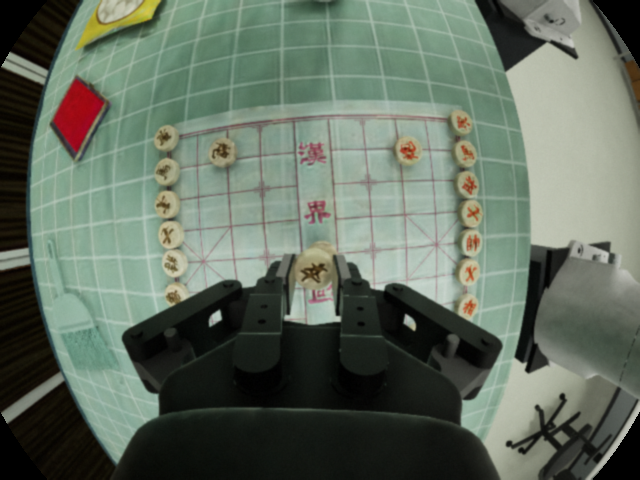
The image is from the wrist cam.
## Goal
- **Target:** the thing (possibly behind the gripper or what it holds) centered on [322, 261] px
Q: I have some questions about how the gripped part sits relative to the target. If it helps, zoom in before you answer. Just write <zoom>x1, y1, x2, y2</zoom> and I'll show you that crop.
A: <zoom>270, 190, 370, 290</zoom>
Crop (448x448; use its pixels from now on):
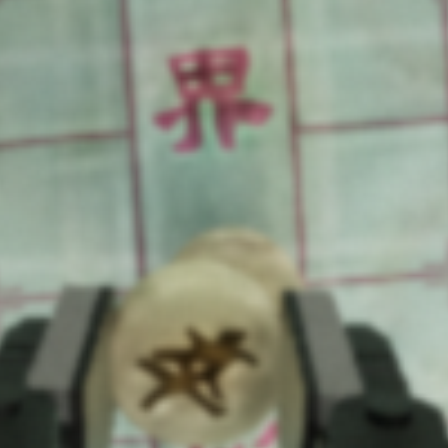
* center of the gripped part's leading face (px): (197, 341)
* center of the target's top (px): (235, 320)
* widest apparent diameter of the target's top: 155 px
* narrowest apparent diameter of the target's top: 151 px
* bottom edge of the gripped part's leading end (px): (197, 419)
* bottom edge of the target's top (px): (235, 396)
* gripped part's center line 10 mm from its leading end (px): (196, 369)
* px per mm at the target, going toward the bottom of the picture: 6.2
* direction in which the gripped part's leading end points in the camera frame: [-0.01, -0.28, 0.96]
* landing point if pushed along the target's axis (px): (198, 317)
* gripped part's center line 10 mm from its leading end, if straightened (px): (195, 355)

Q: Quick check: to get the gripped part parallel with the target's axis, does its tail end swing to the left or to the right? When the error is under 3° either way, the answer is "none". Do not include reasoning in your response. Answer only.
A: none

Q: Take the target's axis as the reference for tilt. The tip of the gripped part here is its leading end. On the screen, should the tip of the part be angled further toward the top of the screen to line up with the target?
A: No

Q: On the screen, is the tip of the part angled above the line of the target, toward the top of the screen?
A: Yes

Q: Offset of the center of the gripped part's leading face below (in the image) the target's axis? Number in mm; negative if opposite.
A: 0

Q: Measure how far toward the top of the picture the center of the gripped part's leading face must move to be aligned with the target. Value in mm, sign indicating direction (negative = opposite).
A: 0
